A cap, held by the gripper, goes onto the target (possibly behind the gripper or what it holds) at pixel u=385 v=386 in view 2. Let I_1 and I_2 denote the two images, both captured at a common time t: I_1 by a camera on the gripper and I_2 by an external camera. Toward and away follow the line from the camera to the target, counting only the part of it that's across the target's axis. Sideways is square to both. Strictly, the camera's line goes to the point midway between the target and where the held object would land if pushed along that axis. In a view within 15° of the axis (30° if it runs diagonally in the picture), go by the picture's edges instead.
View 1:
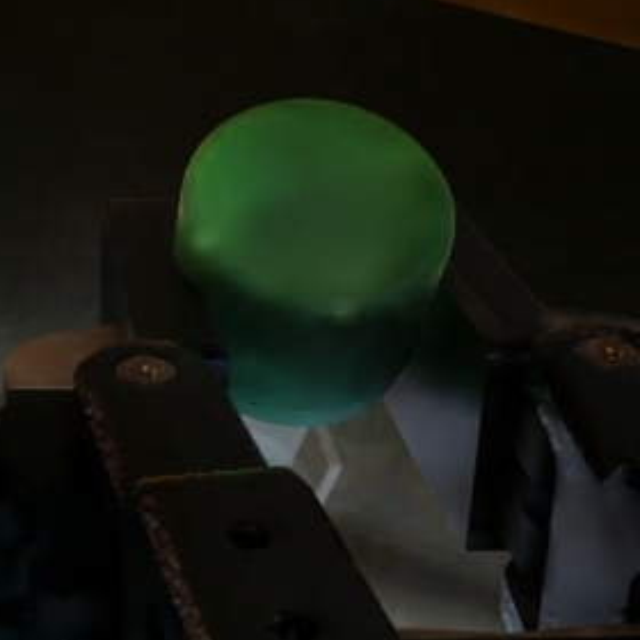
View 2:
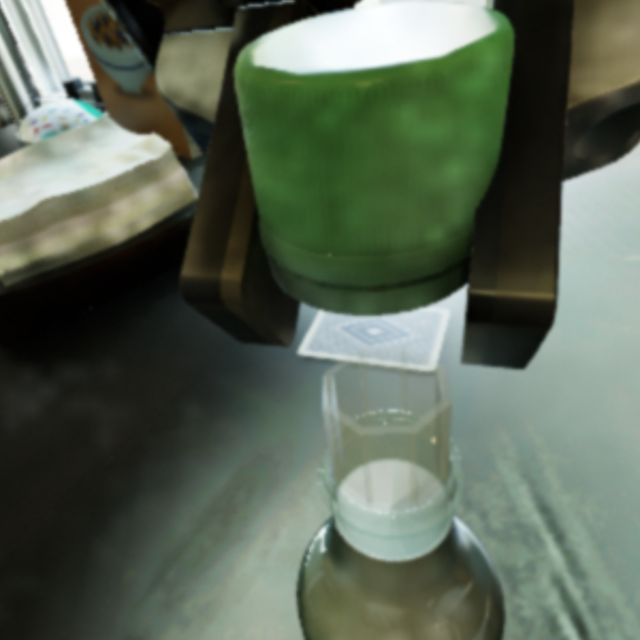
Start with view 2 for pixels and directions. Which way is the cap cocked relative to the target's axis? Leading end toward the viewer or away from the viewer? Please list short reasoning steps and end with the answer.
Leading end at [373, 250]
20 mm back along its center line: [367, 67]
If it were straight, that would be at [360, 65]
The difference has a component of 2.6 px toward the viewer
At about 2.55 px/mm, that's 2.6 / 2.55 = 1.0 mm
Its rear end leans asin(1.0 / 20) = 3° that way, so its leading end points away from the viewer
Answer: Away
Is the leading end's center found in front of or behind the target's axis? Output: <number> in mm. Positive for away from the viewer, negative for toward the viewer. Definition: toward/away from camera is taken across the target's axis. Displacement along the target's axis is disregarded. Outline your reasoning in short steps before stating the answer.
View 2: leading end at [373, 250], target at [385, 386]
View 1: leading end at [286, 321], target at [252, 453]
Let g be the gap along the axis, d the offset away from view 2's camera, and s the offset to the right in view 2
s ≈ -0.4 mm
In view 2 it looks 16.2 mm out along the axis: 0.72 g + 0.7 d = 16.2
In view 1 it looks 14.1 mm out along the axis: 0.43 g - 0.7 d - 0.57 s = 14.1
Solving: g = 26.1 mm, d = -3.8 mm
Answer: -3.8
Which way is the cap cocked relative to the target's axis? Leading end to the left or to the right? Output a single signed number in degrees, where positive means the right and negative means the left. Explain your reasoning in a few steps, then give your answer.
Leading end at [373, 250]
20 mm back along its center line: [367, 67]
If it were straight, that would be at [360, 65]
The difference has a component of 7.1 px to the right
At about 10.83 px/mm, that's 7.1 / 10.83 = 0.7 mm
Its rear end leans asin(0.7 / 20) = 2° that way, so its leading end points to the left
Answer: -2
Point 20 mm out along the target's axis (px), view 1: [283, 378]
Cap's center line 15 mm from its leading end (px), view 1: [307, 243]
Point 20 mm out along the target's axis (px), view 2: [378, 277]
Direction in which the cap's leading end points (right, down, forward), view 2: [0.14, 0.72, 0.68]
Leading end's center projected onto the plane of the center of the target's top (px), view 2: [383, 403]
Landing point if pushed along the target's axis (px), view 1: [246, 425]
